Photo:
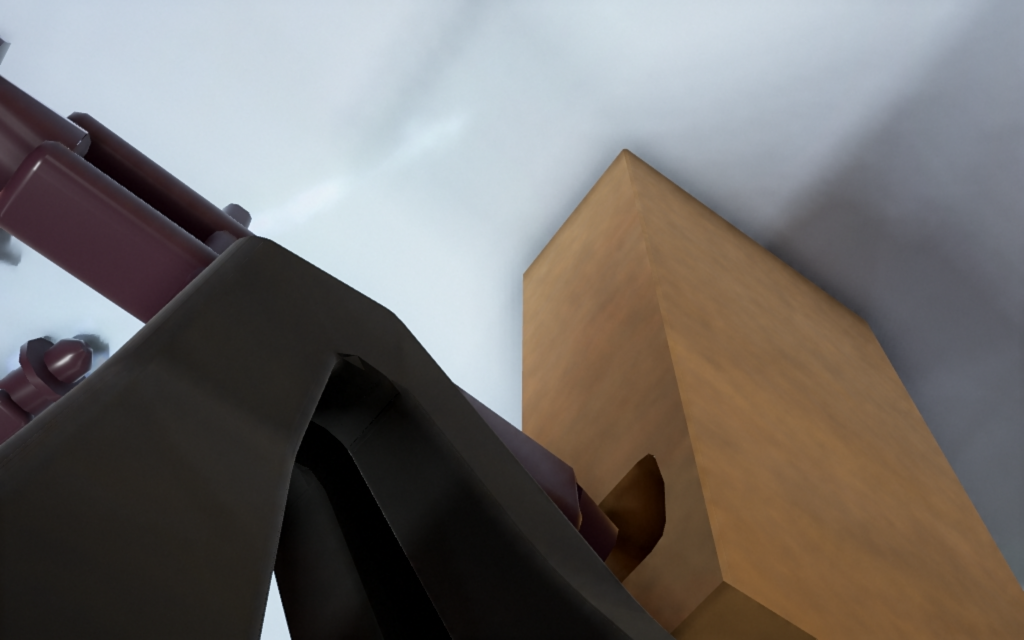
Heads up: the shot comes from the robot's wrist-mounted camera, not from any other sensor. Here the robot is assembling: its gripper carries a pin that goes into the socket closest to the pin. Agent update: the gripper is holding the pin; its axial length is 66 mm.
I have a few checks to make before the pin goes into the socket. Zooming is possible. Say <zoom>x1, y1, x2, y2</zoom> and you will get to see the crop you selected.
<zoom>430, 340, 730, 640</zoom>
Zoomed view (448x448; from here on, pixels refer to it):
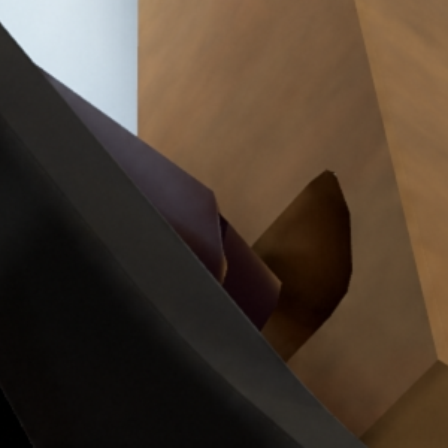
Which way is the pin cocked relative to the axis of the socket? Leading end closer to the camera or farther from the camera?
Farther
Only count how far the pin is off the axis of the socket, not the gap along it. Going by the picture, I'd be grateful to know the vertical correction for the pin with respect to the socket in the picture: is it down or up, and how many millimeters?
Up, 3 mm
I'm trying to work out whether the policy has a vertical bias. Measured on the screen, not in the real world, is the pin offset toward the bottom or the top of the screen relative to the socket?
Bottom
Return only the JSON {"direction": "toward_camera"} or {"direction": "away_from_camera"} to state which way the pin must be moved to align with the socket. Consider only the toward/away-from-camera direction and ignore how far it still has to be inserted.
{"direction": "toward_camera"}
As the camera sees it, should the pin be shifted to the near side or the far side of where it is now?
the near side
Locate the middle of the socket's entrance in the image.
(289, 277)
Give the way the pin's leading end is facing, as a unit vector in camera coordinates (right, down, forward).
[0.76, 0.57, 0.32]
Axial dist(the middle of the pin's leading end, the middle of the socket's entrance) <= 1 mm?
Yes
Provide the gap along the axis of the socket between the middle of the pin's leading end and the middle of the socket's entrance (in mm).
0
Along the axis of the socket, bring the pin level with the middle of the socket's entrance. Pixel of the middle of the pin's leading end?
(251, 317)
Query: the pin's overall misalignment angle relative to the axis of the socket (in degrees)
6
